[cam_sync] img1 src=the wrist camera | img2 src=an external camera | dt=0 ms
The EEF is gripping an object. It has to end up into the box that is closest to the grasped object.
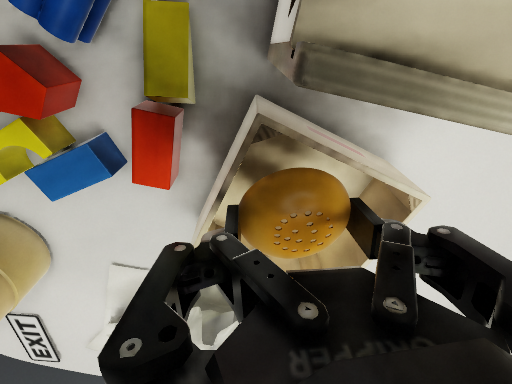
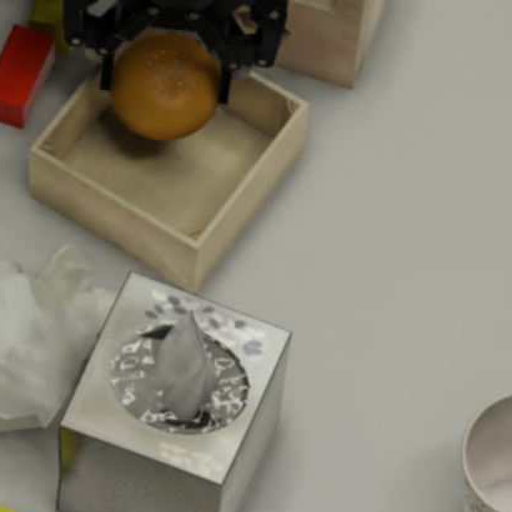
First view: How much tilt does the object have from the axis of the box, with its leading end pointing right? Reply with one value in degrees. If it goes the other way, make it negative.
-0.5

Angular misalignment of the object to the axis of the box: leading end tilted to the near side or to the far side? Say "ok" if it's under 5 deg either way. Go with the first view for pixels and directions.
Near side

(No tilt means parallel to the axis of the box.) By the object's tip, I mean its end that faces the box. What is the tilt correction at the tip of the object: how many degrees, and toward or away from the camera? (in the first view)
10.3° away from the camera

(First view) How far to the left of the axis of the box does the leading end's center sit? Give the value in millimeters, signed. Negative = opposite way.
0.9

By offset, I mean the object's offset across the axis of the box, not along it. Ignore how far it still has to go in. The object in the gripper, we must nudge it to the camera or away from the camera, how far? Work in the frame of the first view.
Away from the camera, 24.7 mm.

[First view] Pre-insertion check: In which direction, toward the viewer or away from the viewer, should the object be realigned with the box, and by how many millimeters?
Away from the viewer, 24.7 mm
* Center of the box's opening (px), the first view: [299, 234]
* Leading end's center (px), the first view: [292, 213]
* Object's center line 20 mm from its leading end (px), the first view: [298, 236]
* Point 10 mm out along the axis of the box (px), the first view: [301, 243]
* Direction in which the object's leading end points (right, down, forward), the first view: [-0.06, -0.63, 0.77]
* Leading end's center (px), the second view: [164, 88]
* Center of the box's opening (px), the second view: [170, 126]
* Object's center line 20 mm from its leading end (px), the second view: [166, 76]
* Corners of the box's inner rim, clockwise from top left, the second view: [145, 16], [299, 106], [196, 240], [40, 147]
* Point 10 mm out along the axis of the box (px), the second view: [171, 118]
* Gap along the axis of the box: 7.5 mm
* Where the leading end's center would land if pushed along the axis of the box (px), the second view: [164, 94]
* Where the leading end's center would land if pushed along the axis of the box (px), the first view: [291, 207]

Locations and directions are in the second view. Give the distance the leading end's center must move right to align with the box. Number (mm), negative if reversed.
5.1

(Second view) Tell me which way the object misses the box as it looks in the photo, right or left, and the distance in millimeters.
Left, 5.1 millimeters
